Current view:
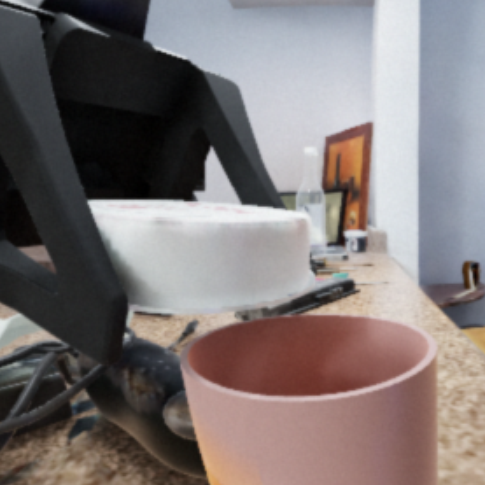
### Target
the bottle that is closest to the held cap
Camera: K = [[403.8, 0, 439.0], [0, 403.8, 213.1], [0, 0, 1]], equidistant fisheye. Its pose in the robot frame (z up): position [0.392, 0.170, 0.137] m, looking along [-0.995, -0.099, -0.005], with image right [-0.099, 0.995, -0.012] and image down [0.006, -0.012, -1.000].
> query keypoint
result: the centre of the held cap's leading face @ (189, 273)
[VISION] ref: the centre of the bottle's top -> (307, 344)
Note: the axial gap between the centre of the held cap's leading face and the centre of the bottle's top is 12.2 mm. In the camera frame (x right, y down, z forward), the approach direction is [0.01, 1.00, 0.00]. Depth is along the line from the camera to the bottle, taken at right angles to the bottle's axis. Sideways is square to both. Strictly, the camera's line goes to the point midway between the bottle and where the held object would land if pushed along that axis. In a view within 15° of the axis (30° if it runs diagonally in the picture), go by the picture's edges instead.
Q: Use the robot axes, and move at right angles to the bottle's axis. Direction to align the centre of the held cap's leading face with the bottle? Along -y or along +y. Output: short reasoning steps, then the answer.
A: Move right ≈ 23.9 mm, along [-0.56, 0.83, 0.00]
Move to the far side ≈ -19.4 mm, along [-0.83, -0.56, 0.00]
y: 23.9 × 0.83 + -19.4 × -0.56 = 30.7 mm
Final answer: +y
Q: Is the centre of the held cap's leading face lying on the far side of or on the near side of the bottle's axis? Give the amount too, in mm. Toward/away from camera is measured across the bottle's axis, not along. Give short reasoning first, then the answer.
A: Lower end at (189, 273), bottle at (307, 344)
Gap along the axis ≈ 12.2 mm
Pushed straight on, it lands at (194, 325)
Its miss has a component of 26.3 px to the far side
Scale that way ≈ 1.35 px/mm
Offset = 26.3 / 1.35 = 19.5 mm
Final answer: 19.5 mm to the far side
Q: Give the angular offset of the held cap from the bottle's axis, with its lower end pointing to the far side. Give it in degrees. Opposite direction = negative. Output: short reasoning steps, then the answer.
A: If it were straight, the held cap would be seen about 82° from end-on
It's seen about 77° from end-on
Its rear end leans 82 - 77 = 5° to the near side, so its lower end points to the far side
Final answer: 5
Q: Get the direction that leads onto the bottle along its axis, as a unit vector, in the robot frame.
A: [0.00, 0.00, -1.00]
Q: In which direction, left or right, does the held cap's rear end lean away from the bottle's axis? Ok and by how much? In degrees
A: 4° right
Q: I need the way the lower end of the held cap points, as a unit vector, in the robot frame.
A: [-0.03, -0.10, -0.99]
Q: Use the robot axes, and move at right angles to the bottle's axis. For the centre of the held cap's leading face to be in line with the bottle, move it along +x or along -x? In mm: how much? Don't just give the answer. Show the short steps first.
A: Move right ≈ 23.9 mm, along [-0.56, 0.83, 0.00]
Move to the far side ≈ -19.4 mm, along [-0.83, -0.56, 0.00]
x: 23.9 × -0.56 + -19.4 × -0.83 = 2.7 mm
Final answer: 2.7 mm +x
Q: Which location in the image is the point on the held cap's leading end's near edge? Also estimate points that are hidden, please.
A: (169, 314)
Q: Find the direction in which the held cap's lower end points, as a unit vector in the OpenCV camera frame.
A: [-0.08, 1.00, 0.04]
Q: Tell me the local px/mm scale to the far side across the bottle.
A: 1.8
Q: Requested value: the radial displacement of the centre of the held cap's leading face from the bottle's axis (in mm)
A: 30.9
